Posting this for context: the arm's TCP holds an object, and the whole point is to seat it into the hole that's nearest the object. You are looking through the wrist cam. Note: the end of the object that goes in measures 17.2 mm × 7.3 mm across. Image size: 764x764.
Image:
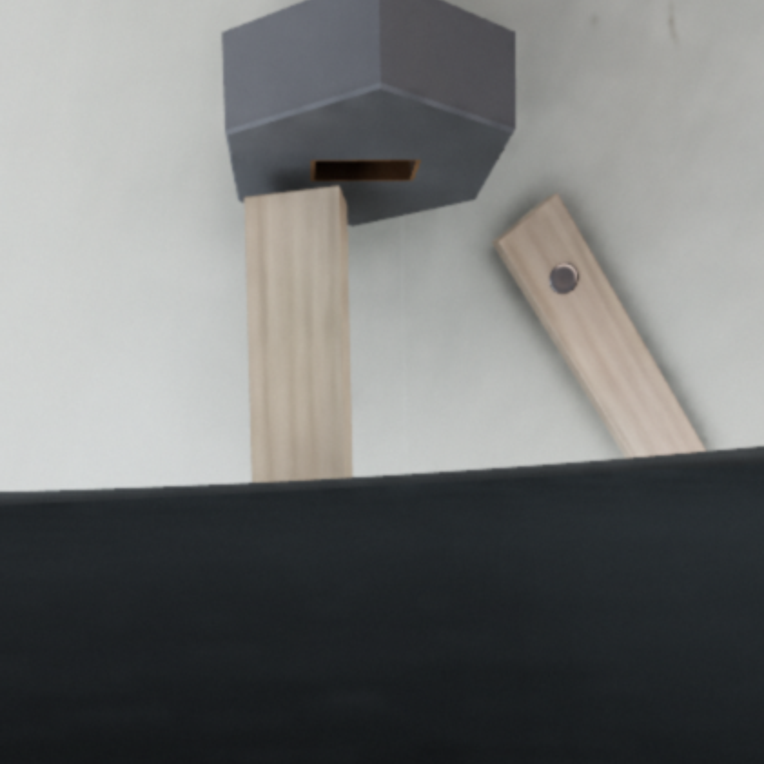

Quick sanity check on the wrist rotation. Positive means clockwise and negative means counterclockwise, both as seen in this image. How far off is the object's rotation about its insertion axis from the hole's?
-14°

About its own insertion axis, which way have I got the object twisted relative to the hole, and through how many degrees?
Counterclockwise, through 14 degrees.

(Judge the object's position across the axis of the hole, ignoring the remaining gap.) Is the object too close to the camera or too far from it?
Too close

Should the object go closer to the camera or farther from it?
Farther

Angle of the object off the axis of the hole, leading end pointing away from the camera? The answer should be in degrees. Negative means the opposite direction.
+3

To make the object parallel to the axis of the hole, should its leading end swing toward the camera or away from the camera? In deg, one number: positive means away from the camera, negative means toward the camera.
-3
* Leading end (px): (295, 199)
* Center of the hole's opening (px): (364, 170)
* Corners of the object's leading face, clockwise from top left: (243, 196), (339, 183), (347, 202), (255, 213)
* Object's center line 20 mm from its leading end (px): (299, 313)
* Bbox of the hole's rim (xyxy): [314, 160, 416, 180]
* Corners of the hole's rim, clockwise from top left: (315, 161), (416, 160), (409, 179), (314, 180)
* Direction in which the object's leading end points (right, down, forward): [-0.03, -1.00, -0.03]
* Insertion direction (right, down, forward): [-0.02, -1.00, -0.09]
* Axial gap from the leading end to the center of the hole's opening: 6.3 mm
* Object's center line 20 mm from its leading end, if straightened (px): (299, 315)
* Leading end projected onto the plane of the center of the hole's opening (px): (294, 162)
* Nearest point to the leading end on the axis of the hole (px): (364, 206)
